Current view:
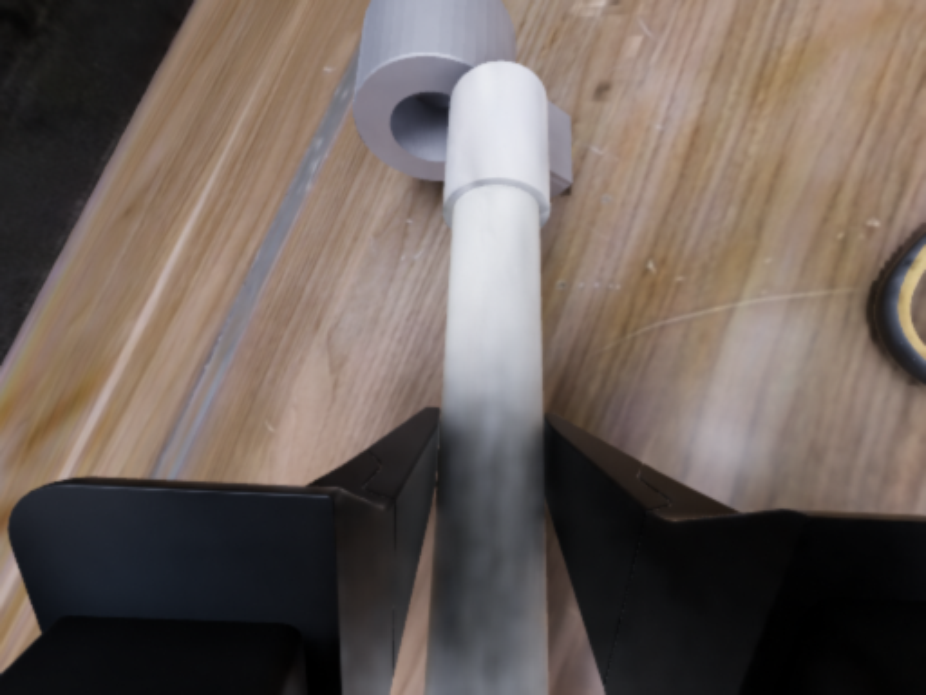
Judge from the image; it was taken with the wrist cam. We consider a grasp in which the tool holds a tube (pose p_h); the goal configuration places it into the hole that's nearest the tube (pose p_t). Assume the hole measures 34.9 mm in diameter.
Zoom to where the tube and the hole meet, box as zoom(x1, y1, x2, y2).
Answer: zoom(280, 0, 790, 510)
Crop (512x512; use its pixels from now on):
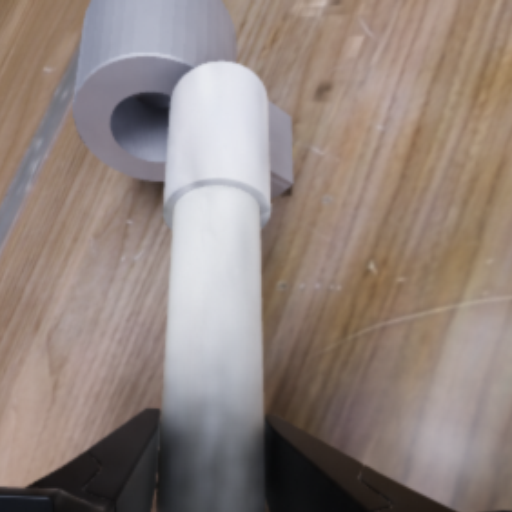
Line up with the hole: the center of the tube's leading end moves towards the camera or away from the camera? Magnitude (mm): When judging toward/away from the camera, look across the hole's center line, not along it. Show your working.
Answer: Leading end at (218, 108), hole at (155, 130)
Gap along the axis ≈ 3.8 mm
Pushed straight in, it lands at (218, 99)
Its miss has a component of 34.6 px towards the camera
Scale that way ≈ 2.18 px/mm
Offset = 34.6 / 2.18 = 15.9 mm
Final answer: away, 15.9 mm
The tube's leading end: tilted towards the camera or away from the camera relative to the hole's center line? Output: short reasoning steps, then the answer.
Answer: Leading end at (218, 108)
50 mm back along its center line: (215, 232)
If it were straight, that would be at (215, 238)
The difference has a component of 6.2 px towards the camera
At about 1.67 px/mm, that's 6.2 / 1.67 = 3.7 mm
Its rear end leans asin(3.7 / 50) = 4° that way, so its leading end points away from the camera
Final answer: away
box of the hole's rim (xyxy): [110, 92, 200, 162]
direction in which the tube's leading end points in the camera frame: [0.04, -0.95, 0.31]
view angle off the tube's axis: 41°
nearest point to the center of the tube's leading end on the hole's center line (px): (154, 139)
